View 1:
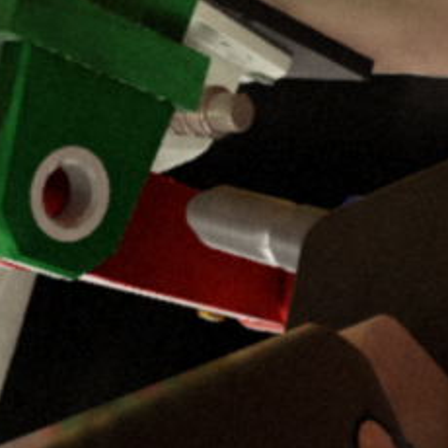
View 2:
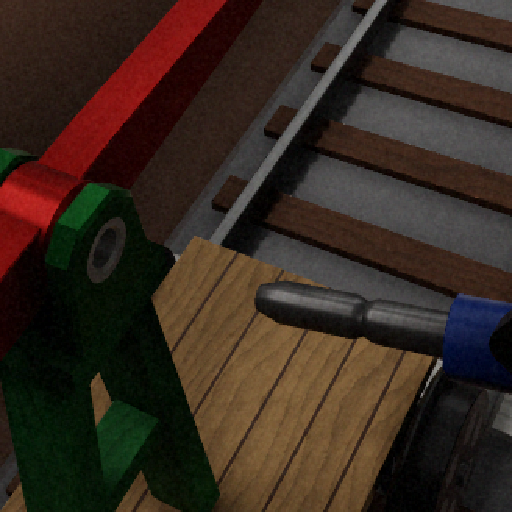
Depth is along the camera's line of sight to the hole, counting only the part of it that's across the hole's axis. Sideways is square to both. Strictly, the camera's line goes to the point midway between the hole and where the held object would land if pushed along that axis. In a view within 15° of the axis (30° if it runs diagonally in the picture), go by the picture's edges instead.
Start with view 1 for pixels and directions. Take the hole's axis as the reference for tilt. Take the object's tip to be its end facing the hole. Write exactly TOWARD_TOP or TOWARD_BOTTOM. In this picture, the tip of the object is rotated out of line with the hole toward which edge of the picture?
TOWARD_TOP
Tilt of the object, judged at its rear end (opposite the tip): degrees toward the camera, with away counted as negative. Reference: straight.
8°
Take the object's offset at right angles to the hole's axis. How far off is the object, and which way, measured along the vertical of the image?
0.7 mm toward the bottom
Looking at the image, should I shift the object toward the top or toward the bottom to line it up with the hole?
Shift it toward the top of the image.
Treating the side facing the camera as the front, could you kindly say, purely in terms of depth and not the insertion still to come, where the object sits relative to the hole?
In front of it
